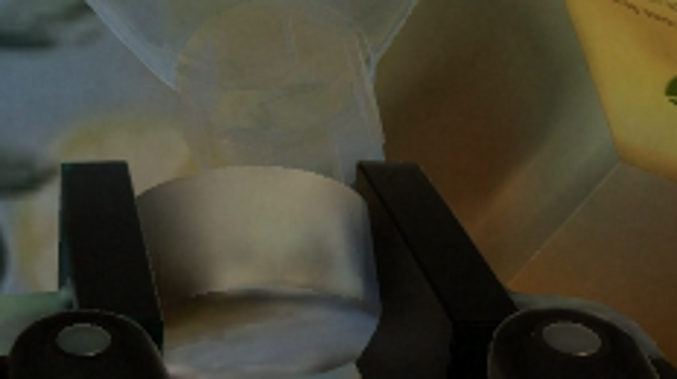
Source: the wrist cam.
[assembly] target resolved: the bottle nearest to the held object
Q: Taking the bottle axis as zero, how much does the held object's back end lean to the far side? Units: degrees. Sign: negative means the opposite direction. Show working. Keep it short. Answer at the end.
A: If it were straight, the held object would be seen about 46° from end-on
It's seen about 65° from end-on
Its back end leans 65 - 46 = 19° to the far side, so its leading end points to the near side
Answer: 19

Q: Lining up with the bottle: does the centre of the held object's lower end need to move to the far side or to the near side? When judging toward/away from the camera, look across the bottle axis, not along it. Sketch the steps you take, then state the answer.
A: Leading end at (239, 220), bottle at (283, 139)
Gap along the axis ≈ 13.8 mm
Pushed straight on, it lands at (230, 134)
Its miss has a component of 10.1 px to the near side
Scale that way ≈ 6.3 px/mm
Offset = 10.1 / 6.3 = 1.6 mm
Answer: Far side
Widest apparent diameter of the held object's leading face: 261 px
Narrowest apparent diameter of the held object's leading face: 111 px
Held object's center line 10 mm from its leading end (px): (247, 307)
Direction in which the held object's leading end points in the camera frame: [-0.01, -0.85, 0.53]
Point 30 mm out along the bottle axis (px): (311, 342)
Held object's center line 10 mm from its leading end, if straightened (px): (246, 290)
